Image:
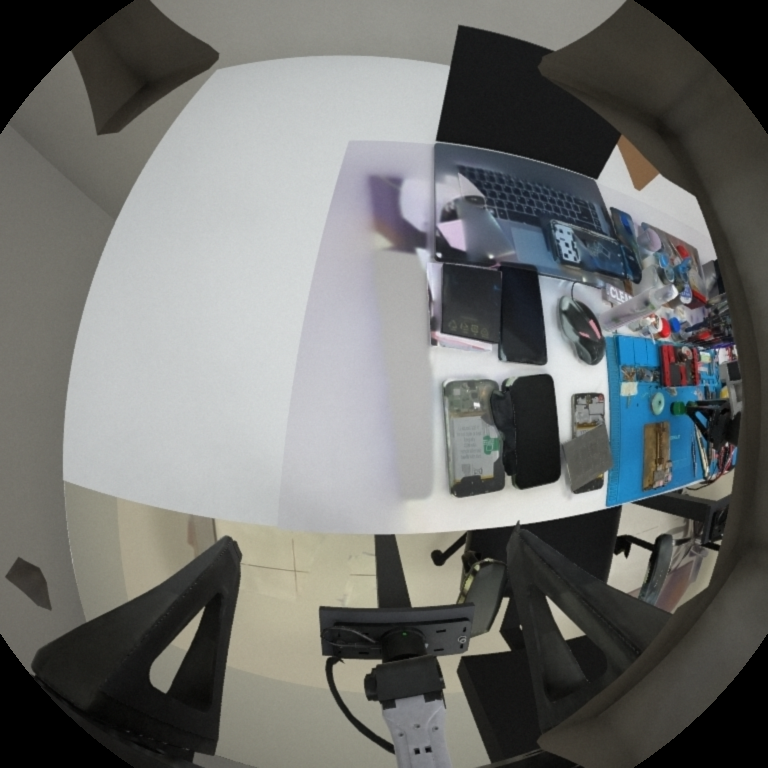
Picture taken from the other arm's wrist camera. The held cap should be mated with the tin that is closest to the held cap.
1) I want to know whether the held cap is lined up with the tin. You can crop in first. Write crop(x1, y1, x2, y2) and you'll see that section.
crop(630, 360, 730, 460)
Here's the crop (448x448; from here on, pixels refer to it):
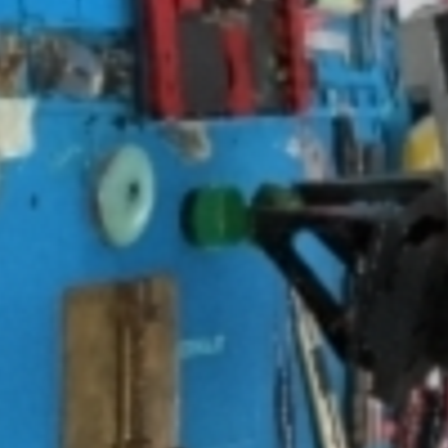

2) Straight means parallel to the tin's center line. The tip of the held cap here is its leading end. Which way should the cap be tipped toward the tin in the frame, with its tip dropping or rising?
dropping

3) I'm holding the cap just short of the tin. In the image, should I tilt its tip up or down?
Down

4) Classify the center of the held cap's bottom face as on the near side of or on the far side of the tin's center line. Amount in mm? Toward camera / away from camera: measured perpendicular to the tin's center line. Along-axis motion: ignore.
Hard to tell from this view: somewhere between 2.0 mm to the far side and 19.0 mm to the far side. I'd look again from closer, or from another side.
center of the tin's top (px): [233, 215]
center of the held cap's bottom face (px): [260, 214]
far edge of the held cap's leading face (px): [274, 212]
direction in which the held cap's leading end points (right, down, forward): [-0.11, -0.22, 0.97]

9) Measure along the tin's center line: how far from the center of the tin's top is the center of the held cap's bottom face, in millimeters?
Unclear from this far: probably 0 to 70 mm. A closer look would settle it.
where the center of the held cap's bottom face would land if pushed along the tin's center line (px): [243, 216]
